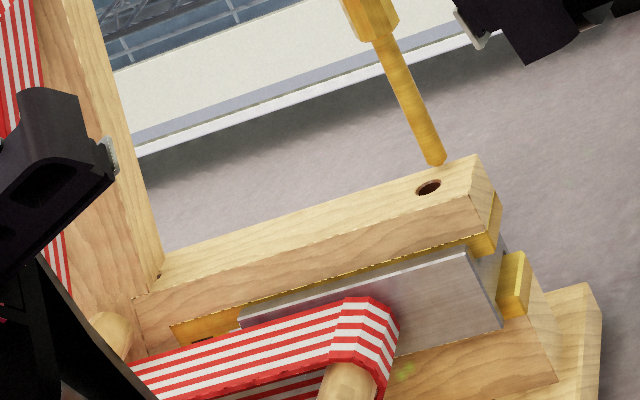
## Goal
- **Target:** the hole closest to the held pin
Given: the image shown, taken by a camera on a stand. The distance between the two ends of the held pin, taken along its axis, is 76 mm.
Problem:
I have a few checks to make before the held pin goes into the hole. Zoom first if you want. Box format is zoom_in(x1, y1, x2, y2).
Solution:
zoom_in(390, 70, 550, 230)
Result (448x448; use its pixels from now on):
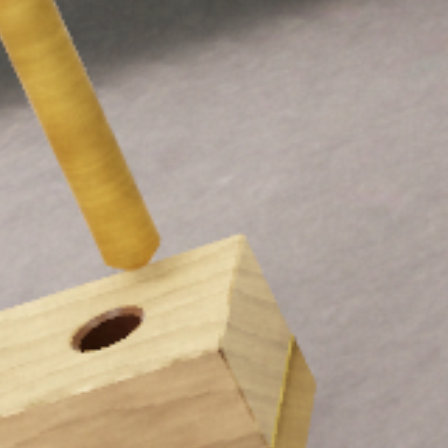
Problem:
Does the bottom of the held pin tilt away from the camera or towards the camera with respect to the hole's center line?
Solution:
Away
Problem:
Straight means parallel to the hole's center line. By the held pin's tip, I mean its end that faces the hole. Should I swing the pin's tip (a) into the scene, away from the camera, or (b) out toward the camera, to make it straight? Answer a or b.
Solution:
b
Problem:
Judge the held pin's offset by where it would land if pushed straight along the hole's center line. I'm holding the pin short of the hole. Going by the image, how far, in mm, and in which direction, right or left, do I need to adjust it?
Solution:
5.5 mm, left
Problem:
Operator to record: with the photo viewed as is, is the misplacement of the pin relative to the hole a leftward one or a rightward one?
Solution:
Rightward
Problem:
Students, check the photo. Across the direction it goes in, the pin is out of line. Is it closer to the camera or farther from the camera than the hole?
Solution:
Farther
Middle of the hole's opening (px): (107, 327)
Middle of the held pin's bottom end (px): (137, 261)
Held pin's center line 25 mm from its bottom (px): (39, 46)
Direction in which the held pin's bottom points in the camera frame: [0.41, 0.80, 0.45]
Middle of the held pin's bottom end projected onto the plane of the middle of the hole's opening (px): (144, 275)
